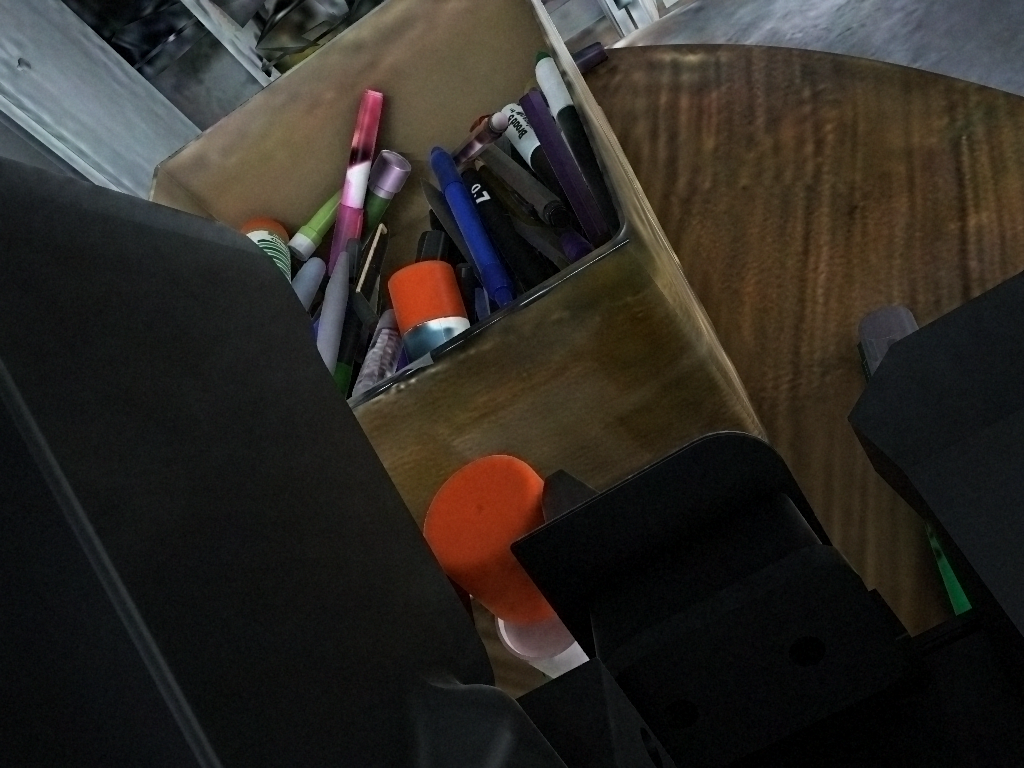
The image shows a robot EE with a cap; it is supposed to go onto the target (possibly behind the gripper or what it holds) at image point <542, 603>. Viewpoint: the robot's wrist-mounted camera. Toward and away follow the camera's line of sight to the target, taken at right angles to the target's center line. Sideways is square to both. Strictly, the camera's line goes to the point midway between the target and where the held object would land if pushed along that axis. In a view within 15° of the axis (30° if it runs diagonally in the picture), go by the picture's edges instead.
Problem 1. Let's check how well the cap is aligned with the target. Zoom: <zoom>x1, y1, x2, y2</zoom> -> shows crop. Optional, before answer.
<zoom>400, 440, 710, 750</zoom>
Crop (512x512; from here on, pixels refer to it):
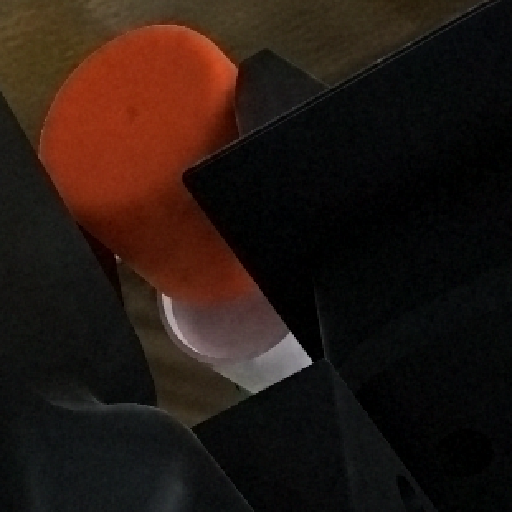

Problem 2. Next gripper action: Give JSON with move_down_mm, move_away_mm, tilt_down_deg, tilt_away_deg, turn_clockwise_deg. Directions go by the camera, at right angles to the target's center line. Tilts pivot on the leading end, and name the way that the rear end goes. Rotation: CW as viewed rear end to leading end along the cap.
{"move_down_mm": 5.5, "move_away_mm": -4.6, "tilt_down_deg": 4, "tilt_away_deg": -3, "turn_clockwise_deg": 0}
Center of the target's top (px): (235, 270)
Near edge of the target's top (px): (300, 319)
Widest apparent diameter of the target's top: 190 px
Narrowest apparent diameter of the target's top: 153 px
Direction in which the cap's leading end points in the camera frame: [0.49, 0.59, 0.64]
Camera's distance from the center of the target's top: 17.2 cm
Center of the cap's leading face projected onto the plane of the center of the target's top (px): (236, 215)
